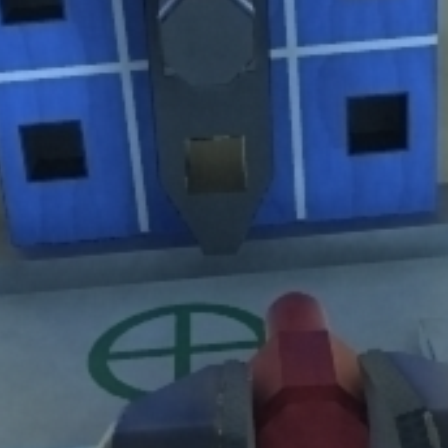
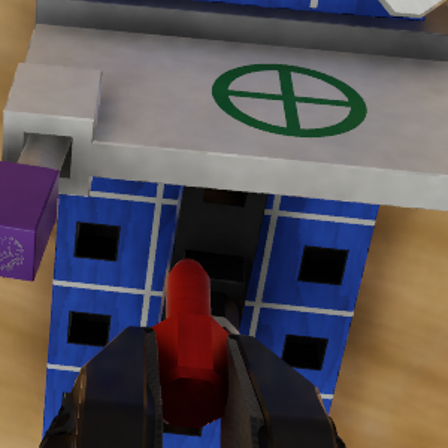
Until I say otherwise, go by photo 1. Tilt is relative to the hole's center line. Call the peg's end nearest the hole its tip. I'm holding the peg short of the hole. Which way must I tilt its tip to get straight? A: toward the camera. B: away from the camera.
A
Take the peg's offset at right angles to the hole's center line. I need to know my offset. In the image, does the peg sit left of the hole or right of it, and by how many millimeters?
Right of it, 7 mm
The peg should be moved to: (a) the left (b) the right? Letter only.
a
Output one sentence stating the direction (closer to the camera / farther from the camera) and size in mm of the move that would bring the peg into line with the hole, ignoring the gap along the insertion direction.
Move it 4 mm closer to the camera.
